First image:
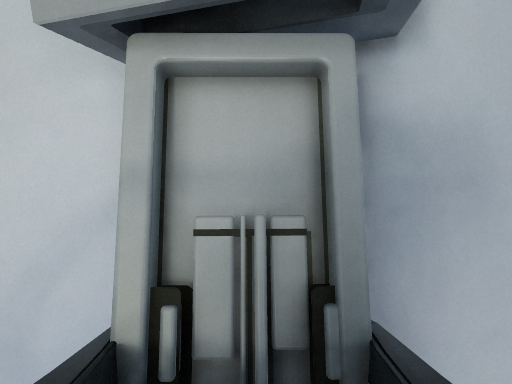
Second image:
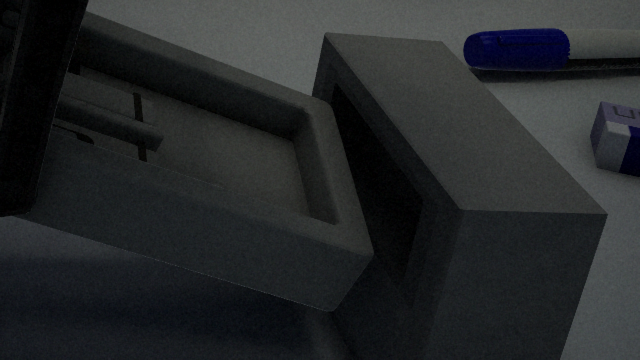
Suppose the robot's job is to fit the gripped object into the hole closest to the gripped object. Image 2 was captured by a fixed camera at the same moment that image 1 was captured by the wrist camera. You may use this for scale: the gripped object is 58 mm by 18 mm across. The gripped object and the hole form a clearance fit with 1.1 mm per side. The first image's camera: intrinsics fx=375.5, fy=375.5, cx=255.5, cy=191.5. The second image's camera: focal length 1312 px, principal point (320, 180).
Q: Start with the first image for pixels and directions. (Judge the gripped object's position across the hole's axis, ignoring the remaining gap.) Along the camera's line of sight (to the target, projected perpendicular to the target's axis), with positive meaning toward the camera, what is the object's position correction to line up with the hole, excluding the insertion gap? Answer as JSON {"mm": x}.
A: {"mm": 8.5}
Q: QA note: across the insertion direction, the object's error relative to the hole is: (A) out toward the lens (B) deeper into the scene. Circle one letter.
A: B
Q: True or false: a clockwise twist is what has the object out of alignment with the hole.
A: True
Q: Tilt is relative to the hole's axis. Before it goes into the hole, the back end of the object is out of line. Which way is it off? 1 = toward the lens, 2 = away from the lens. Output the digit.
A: 1
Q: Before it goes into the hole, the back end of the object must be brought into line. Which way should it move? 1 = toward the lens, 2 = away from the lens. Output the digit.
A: 2
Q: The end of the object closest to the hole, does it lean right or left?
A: It leans right.
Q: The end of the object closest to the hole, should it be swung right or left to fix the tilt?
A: It should be swung left.
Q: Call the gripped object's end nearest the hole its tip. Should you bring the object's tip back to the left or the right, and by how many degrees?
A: The left, 5.4°
